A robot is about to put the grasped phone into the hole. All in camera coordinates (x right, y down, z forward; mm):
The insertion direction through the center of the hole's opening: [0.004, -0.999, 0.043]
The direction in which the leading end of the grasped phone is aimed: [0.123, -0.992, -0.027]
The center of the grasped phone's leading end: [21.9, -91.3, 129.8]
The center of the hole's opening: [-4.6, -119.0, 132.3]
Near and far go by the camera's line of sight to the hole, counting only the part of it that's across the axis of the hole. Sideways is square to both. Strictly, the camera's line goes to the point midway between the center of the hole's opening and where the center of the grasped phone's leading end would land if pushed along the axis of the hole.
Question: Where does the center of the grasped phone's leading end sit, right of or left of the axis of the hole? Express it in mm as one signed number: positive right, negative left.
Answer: 26.6

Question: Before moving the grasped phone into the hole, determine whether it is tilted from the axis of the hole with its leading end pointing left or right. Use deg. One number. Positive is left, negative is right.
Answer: -7

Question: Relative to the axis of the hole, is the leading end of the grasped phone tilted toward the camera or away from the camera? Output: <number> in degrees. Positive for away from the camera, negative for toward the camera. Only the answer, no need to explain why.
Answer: -4
